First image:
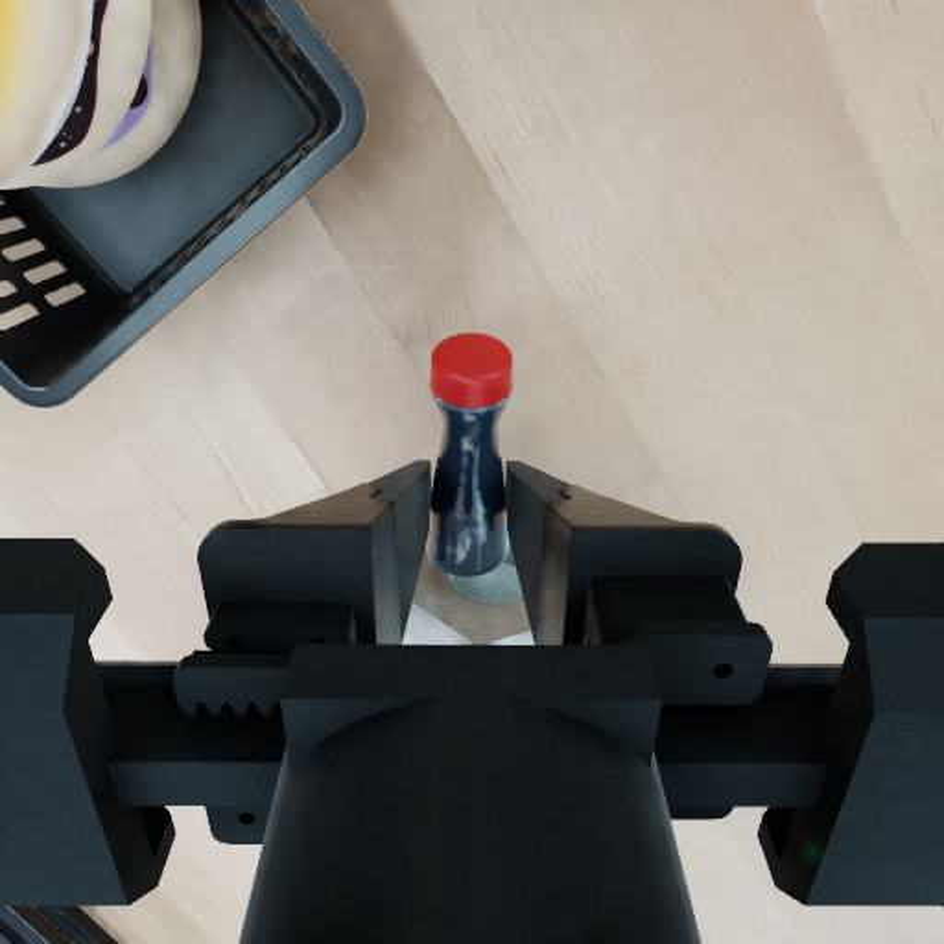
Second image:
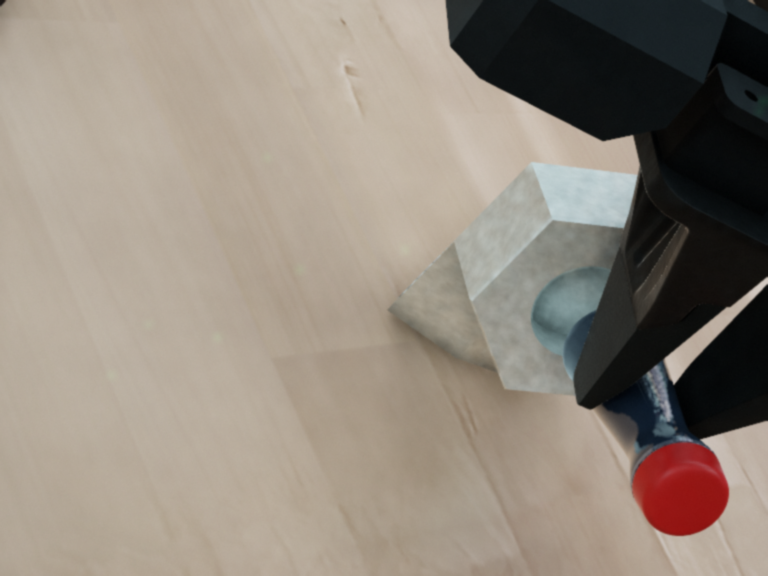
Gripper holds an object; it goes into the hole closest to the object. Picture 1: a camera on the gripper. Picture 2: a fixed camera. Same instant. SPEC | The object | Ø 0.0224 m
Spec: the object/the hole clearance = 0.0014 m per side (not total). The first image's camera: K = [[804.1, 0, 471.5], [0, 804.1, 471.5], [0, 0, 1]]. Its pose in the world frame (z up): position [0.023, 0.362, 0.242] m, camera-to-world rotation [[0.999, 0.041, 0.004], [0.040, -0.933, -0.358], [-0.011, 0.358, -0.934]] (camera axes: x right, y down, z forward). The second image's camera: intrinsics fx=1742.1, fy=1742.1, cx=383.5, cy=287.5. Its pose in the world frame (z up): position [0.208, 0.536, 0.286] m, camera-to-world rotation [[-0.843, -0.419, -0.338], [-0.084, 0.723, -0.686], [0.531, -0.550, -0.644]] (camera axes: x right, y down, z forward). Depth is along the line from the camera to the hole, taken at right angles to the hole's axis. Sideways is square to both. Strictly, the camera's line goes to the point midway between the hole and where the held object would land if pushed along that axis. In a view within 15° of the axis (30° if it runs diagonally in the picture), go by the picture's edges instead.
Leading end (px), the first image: (467, 546)
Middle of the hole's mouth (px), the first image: (493, 568)
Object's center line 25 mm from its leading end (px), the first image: (468, 479)
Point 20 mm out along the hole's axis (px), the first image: (495, 513)
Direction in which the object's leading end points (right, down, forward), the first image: [-0.02, 0.72, 0.69]
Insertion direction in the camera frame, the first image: [-0.01, 0.78, 0.62]
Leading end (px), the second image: (608, 347)
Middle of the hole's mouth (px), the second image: (584, 312)
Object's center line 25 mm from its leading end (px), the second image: (637, 403)
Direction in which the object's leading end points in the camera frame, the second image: [-0.14, -0.46, 0.88]
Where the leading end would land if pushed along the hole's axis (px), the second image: (603, 333)
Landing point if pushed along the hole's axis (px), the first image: (467, 561)

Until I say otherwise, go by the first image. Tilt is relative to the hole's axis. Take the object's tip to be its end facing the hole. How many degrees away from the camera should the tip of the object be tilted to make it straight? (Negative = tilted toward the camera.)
-4.9°

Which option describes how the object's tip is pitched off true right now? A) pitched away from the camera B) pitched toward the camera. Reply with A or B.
A

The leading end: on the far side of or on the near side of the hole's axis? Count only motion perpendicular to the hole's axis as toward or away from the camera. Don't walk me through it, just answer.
Far side

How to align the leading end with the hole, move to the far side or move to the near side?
Near side

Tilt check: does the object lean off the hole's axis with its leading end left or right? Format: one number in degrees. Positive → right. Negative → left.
-0.8

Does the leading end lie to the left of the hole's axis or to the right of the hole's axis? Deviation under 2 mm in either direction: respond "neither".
Left

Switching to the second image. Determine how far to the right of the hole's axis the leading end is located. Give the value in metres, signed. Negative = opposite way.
0.0024

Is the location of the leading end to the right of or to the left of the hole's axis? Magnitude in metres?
0.0024 m right
